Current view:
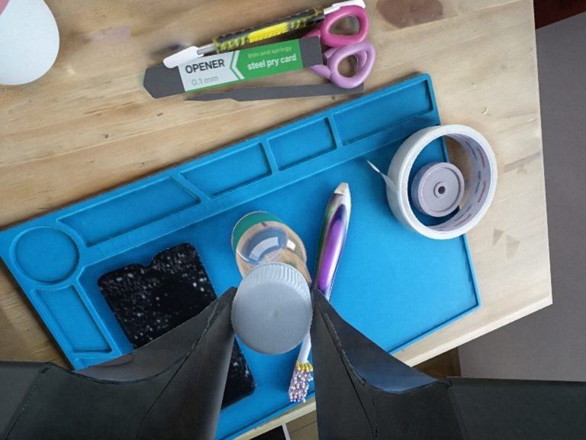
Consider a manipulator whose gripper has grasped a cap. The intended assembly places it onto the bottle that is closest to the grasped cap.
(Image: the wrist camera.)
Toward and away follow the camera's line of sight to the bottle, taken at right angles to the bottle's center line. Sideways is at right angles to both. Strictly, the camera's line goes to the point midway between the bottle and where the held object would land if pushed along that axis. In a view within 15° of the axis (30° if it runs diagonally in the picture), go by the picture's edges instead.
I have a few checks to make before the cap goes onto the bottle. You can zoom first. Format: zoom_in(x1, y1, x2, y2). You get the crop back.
zoom_in(130, 220, 310, 400)
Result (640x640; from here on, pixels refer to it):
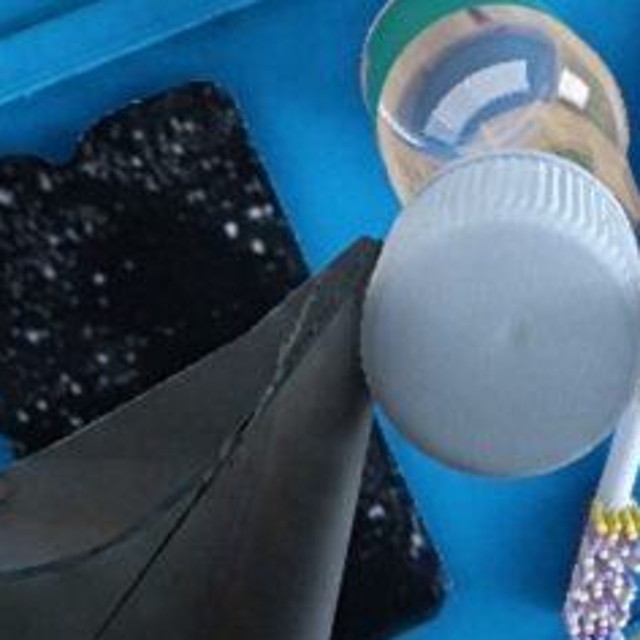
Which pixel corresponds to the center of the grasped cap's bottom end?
[512, 271]
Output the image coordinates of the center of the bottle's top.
[562, 223]
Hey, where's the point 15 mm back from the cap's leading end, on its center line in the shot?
[507, 317]
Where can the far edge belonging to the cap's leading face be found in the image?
[569, 380]
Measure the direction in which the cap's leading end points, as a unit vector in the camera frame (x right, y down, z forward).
[-0.02, -0.11, 0.99]
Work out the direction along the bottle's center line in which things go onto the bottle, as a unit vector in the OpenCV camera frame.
[-0.26, -0.20, 0.95]
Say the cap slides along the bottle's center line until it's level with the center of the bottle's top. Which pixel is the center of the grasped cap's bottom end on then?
[475, 195]
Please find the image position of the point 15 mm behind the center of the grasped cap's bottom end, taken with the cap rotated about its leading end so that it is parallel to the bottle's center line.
[539, 326]
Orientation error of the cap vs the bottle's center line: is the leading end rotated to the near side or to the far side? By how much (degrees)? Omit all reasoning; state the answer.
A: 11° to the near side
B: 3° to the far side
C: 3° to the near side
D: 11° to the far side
D
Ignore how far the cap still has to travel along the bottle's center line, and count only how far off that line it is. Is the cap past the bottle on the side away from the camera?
No
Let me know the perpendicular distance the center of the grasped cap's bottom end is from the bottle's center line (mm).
14.4 mm
